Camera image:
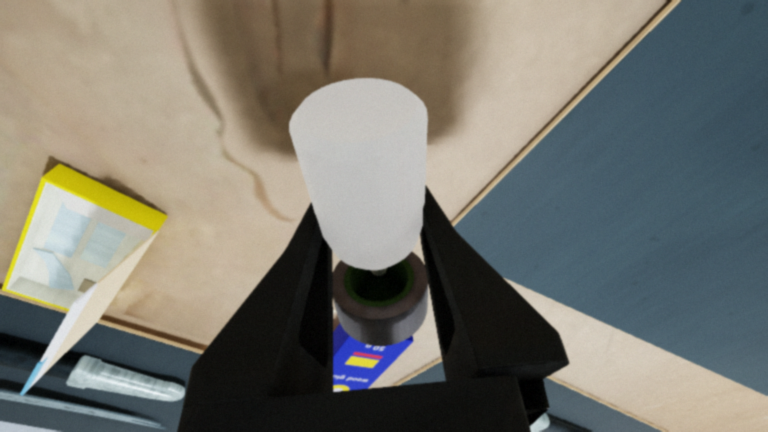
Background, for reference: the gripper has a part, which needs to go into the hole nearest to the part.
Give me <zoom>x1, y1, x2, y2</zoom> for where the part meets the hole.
<zoom>210, 70, 520, 380</zoom>
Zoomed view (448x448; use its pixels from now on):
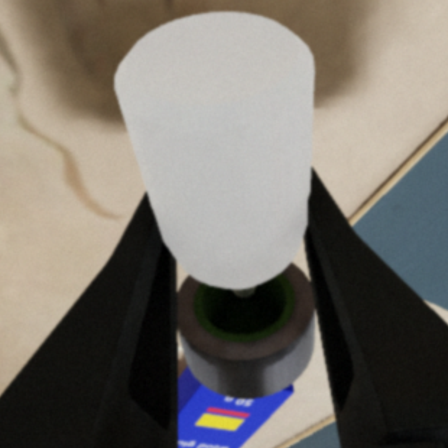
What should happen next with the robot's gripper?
Tilt the part's rear end 7 deg to the far side, pivoting on its leading end. Shift the part 4 mm to the near side. Then guide it straight in.
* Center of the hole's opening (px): [244, 299]
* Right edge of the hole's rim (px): [286, 293]
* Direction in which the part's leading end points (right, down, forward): [0.06, 0.67, 0.74]
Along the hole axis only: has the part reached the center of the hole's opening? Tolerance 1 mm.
Yes
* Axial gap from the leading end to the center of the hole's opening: 0 mm
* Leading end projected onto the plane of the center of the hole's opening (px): [244, 288]
